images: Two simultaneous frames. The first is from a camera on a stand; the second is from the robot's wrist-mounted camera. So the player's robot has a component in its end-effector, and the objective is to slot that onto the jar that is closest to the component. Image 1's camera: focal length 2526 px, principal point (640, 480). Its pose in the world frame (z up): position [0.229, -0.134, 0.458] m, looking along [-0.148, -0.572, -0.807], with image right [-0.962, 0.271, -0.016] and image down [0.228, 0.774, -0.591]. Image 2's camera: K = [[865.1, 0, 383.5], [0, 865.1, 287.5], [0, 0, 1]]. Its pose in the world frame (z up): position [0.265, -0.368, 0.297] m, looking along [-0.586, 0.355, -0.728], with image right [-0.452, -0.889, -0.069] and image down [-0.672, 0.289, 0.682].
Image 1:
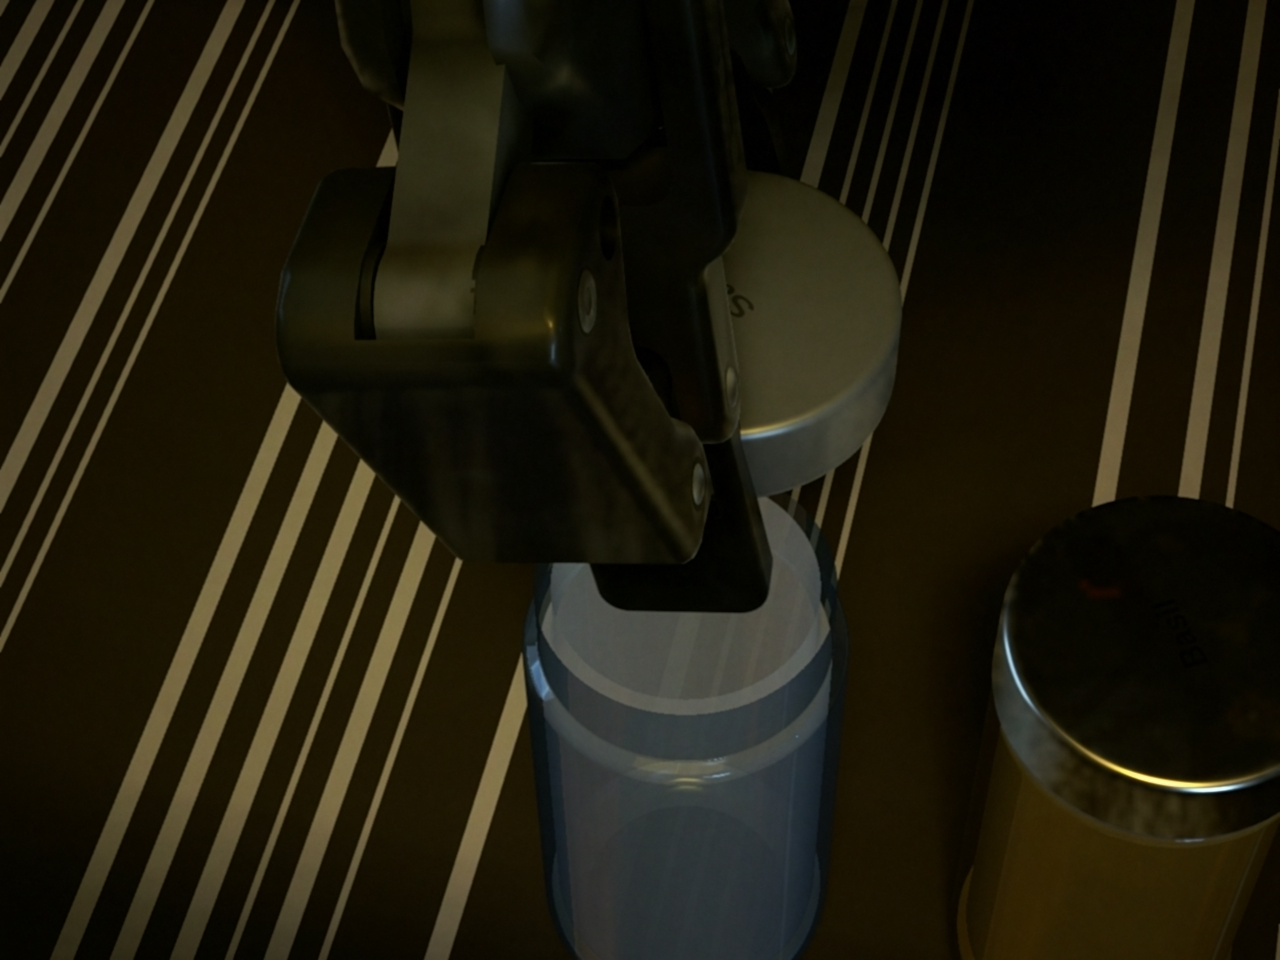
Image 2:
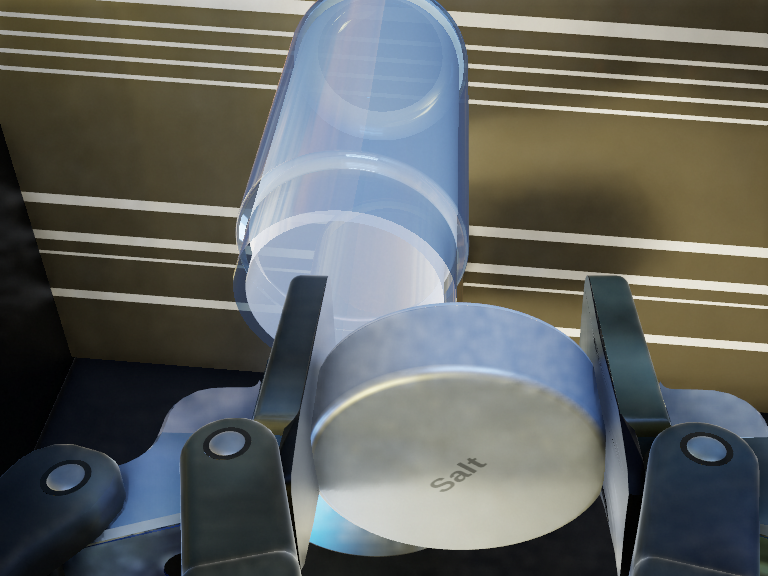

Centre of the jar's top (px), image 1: (685, 632)
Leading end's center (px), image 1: (718, 362)
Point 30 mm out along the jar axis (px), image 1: (684, 498)
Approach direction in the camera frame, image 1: [0.02, 0.59, 0.81]
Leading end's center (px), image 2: (455, 402)
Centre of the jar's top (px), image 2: (350, 256)
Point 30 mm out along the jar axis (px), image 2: (331, 379)
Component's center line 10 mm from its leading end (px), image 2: (456, 455)
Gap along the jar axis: 32.8 mm
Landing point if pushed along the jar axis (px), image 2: (457, 263)
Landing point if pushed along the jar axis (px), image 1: (716, 513)

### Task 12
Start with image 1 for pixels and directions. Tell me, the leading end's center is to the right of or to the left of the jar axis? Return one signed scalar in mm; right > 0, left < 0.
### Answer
4.1

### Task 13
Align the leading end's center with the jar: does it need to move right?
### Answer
No

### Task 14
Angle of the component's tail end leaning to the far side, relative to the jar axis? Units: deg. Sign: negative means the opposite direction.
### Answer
1

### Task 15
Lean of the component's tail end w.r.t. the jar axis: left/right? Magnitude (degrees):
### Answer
0 degrees

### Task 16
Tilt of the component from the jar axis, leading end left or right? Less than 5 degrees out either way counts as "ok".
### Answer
ok

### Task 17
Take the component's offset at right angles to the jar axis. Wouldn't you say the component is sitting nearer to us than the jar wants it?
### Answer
No

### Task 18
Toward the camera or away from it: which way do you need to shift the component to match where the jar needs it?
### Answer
Toward

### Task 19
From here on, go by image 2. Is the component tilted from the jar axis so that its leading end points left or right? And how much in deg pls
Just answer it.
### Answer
Left, 1 degree
